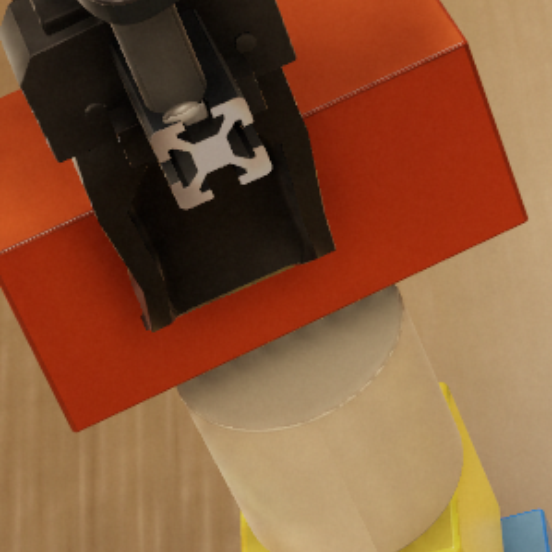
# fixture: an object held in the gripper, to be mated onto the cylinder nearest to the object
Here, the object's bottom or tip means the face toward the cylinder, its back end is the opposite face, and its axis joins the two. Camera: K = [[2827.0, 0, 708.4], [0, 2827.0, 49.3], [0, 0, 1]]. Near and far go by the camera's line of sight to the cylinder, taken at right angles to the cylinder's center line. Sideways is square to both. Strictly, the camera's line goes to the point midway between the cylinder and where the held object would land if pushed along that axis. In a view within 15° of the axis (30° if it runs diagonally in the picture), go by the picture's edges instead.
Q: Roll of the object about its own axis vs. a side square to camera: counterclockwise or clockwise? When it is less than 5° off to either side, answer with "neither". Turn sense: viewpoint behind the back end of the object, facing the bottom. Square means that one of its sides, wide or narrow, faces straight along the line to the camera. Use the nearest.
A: neither
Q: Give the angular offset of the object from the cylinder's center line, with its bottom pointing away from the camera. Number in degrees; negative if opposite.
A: -5
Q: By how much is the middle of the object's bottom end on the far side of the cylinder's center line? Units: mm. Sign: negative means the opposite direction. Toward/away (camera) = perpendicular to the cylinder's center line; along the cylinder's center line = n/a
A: +9.5
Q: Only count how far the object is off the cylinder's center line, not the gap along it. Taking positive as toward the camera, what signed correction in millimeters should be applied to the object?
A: +9.5 mm
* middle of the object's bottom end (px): [272, 259]
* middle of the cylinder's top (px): [286, 333]
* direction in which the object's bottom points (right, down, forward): [0.21, 0.76, 0.62]
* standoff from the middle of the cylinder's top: 3.5 mm
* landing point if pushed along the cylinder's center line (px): [280, 277]
